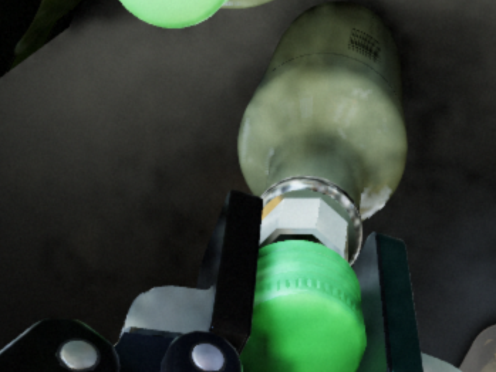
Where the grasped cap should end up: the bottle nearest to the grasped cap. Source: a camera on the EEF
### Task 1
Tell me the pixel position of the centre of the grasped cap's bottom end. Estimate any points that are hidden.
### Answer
(293, 292)
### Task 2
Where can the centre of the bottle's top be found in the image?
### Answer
(297, 271)
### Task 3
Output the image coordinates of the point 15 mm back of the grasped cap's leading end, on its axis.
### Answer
(296, 344)
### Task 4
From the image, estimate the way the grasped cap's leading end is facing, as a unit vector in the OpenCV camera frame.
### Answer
[-0.05, -0.30, 0.95]
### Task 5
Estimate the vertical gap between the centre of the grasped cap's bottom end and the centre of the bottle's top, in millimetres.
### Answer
8.3 mm
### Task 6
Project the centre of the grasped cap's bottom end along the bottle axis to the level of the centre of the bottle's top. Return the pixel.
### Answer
(297, 270)
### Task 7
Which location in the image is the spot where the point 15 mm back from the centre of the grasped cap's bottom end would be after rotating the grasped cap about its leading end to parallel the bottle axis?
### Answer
(284, 337)
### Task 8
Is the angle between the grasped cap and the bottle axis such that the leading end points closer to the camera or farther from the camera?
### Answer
closer
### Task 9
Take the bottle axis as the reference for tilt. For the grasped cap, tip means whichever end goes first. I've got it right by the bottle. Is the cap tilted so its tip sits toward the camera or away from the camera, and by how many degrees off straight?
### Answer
Tip toward the camera, 4°
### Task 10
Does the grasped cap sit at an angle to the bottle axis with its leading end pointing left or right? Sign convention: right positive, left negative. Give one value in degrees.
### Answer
-9
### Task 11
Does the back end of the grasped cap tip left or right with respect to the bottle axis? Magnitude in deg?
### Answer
right, 9°
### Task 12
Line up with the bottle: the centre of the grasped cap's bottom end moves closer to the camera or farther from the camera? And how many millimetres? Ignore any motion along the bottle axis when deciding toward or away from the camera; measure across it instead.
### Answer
farther, 0.1 mm
